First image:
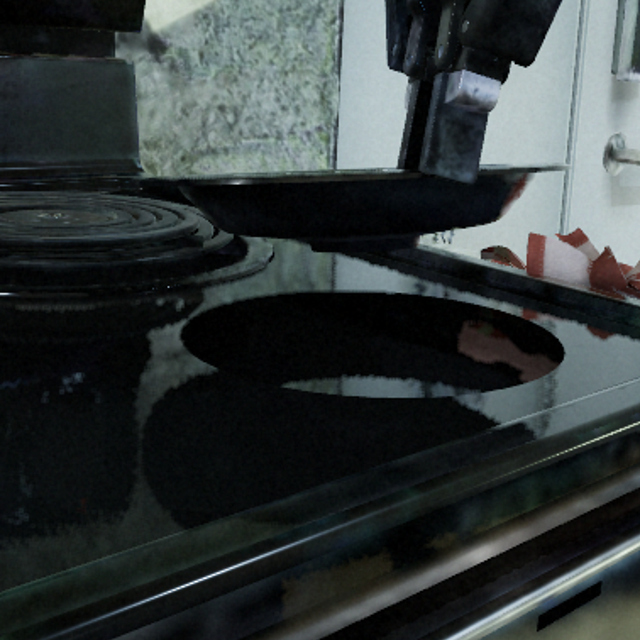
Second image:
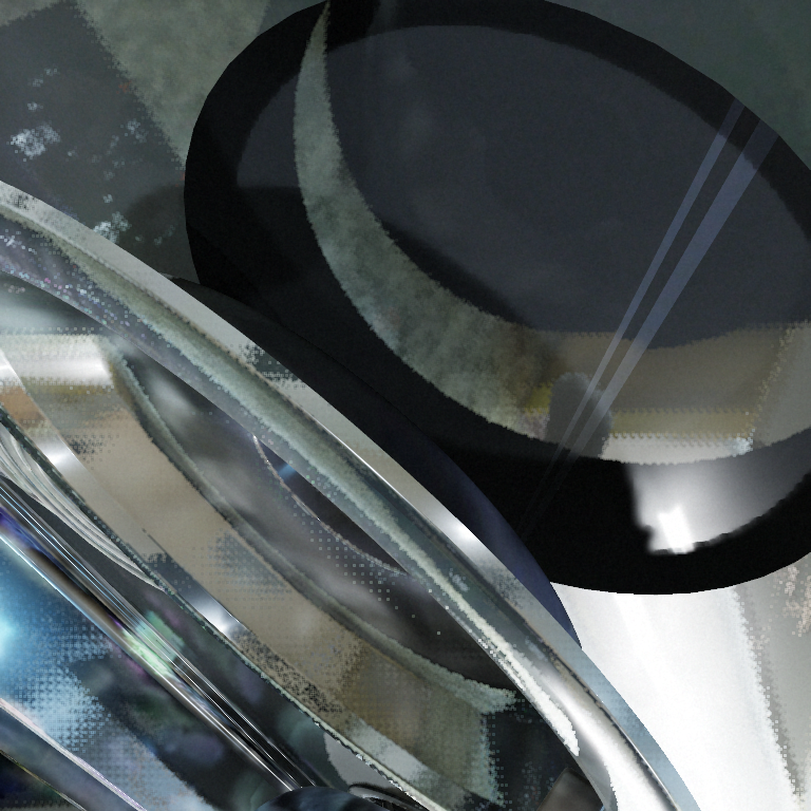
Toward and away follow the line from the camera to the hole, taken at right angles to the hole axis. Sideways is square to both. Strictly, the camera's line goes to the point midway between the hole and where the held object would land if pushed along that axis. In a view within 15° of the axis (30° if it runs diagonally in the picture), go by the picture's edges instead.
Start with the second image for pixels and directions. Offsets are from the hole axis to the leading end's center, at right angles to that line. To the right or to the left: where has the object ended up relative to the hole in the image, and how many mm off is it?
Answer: To the left, 9.1 mm

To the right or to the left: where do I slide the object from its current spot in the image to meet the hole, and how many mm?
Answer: To the right, 9.1 mm

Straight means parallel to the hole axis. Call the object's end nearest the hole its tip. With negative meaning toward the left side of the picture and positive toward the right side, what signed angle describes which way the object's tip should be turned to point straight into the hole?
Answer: -6°

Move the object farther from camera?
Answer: No

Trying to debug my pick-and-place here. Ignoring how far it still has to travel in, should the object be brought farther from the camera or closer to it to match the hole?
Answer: Closer

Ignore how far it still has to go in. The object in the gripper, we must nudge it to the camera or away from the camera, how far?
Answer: To the camera, 8.2 mm.

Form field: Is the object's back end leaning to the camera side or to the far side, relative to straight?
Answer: The back end leans 7° to the far side.

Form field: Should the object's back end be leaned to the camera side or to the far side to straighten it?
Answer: The back end should be leaned 7° to the camera side.

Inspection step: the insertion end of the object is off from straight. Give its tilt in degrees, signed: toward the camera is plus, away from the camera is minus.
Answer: 7°
